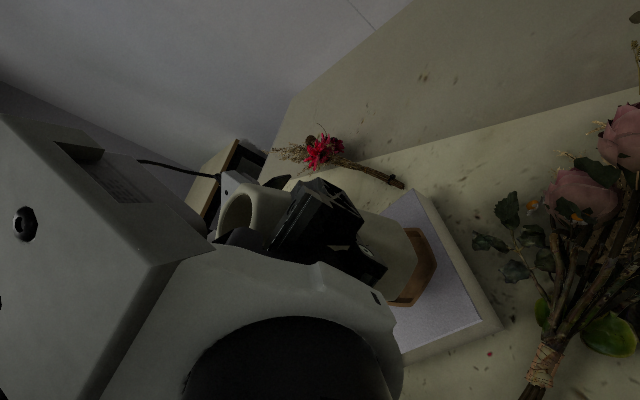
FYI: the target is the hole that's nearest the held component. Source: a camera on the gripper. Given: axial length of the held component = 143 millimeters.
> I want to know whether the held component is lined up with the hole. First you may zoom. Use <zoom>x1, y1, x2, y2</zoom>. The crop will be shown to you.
<zoom>160, 10, 550, 400</zoom>
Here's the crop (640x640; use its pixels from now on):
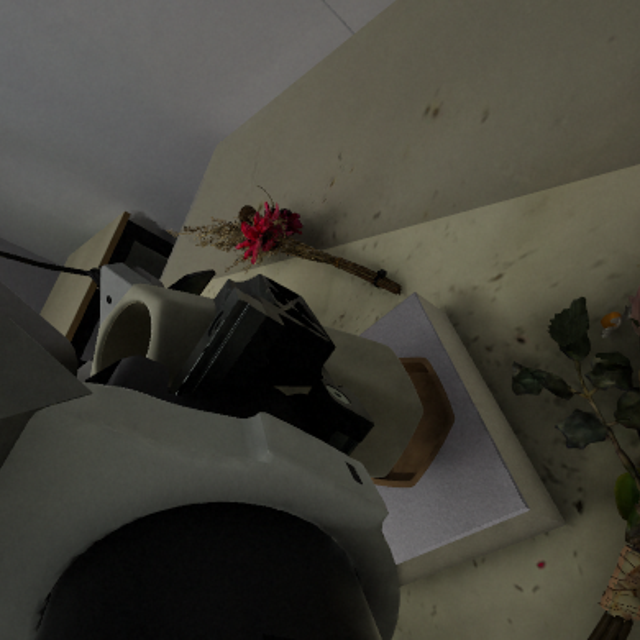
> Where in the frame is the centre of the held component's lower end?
[357, 408]
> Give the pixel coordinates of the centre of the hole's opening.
[388, 418]
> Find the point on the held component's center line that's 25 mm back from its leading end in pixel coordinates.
[330, 401]
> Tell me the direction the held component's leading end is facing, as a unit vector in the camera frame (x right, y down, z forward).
[0.67, 0.29, 0.68]
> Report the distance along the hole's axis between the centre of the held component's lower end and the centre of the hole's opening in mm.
35.9 mm
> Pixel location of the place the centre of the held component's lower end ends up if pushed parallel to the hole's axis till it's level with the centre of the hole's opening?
[398, 427]
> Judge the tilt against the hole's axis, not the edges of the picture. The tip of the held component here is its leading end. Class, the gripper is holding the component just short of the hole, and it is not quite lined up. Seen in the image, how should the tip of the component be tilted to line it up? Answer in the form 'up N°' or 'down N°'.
down 5°
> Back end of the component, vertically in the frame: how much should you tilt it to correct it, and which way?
5°, up
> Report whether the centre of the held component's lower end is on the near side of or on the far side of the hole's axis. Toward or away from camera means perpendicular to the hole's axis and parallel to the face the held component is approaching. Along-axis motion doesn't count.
Near side
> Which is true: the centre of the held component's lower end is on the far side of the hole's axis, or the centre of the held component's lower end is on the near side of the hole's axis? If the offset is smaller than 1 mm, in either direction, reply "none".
Near side
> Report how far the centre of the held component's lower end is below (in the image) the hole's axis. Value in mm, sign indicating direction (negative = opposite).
2.3
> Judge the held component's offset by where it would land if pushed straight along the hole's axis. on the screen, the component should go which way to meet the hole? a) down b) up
b
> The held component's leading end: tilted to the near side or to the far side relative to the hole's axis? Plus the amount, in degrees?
13 degrees to the far side
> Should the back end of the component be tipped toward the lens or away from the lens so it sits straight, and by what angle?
Away from the lens, 13°
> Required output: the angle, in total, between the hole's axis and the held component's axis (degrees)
14
